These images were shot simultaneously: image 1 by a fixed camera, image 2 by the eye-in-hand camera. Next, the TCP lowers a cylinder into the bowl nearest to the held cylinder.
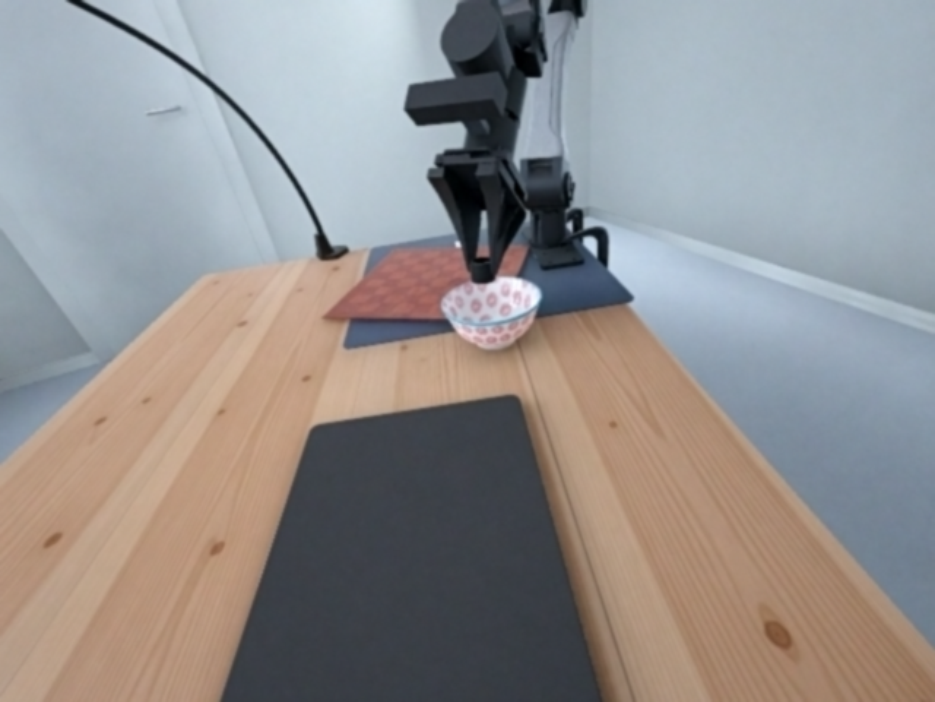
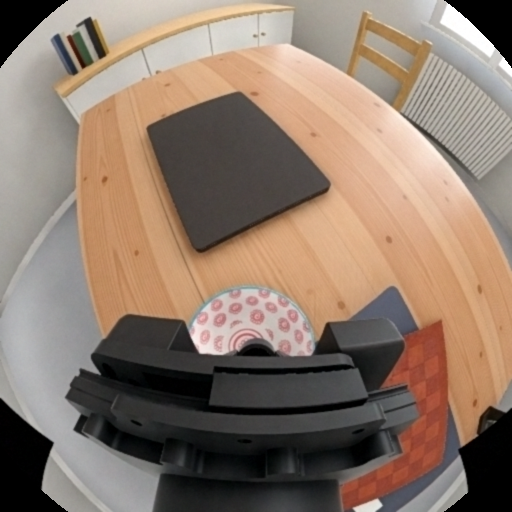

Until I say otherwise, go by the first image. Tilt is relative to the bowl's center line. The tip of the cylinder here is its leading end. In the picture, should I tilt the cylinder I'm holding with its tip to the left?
No
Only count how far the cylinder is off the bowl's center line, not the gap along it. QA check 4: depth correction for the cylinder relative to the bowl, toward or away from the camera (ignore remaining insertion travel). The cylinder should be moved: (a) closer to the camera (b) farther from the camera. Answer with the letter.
a
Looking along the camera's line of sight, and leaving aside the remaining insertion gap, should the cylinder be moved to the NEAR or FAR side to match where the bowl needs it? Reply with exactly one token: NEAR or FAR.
NEAR
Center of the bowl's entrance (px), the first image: (491, 297)
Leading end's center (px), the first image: (483, 280)
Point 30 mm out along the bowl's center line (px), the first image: (488, 274)
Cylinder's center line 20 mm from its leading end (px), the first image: (482, 264)
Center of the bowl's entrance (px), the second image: (248, 351)
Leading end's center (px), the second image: (256, 355)
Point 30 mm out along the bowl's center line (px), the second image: (247, 355)
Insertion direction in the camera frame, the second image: [0.01, 0.32, 0.95]
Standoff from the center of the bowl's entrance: 21.9 mm
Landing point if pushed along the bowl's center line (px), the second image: (257, 351)
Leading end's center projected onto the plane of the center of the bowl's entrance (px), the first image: (485, 297)
